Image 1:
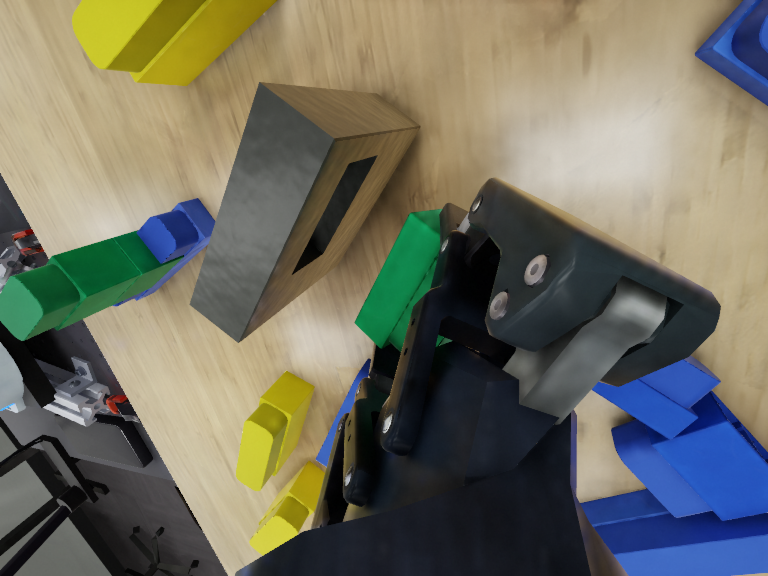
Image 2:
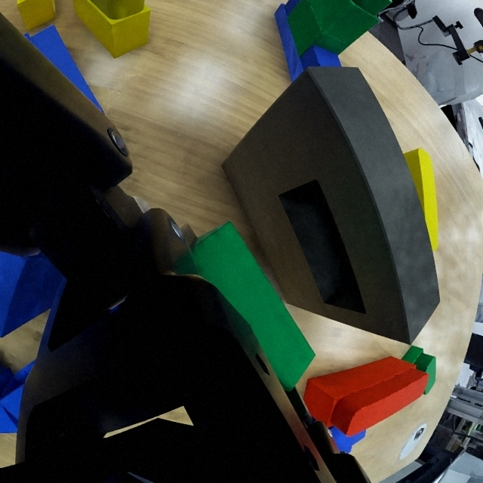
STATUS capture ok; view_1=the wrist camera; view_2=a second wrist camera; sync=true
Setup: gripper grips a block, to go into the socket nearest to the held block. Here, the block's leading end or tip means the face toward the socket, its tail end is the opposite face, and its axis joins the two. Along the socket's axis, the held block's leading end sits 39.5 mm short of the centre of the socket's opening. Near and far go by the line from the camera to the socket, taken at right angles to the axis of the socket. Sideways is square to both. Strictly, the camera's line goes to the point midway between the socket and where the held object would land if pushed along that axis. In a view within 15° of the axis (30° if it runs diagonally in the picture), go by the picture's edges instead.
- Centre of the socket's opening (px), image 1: (333, 216)
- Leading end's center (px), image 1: (398, 267)
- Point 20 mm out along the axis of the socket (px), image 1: (366, 242)
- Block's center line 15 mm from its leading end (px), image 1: (422, 287)
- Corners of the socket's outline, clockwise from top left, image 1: (348, 163), (378, 154), (323, 253), (290, 275)
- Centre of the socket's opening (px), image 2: (322, 252)
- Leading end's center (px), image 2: (252, 299)
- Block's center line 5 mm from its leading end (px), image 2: (244, 307)
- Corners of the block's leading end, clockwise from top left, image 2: (191, 240), (230, 220), (316, 355), (266, 347)
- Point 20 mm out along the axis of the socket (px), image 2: (289, 274)
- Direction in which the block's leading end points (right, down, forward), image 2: [0.63, -0.52, 0.58]
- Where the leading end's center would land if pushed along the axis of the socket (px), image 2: (323, 252)
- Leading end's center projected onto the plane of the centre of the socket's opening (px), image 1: (333, 217)

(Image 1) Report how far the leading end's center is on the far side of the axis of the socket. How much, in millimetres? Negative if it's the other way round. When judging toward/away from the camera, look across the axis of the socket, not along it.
-0.6

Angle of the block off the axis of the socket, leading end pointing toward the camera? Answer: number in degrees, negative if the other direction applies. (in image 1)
-19

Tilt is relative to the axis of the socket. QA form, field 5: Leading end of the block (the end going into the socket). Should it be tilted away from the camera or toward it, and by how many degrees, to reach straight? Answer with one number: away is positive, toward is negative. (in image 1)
-19°

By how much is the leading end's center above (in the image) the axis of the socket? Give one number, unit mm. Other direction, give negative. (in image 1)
-0.3

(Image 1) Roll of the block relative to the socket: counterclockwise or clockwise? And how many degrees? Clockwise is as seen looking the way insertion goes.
Counterclockwise, 1°
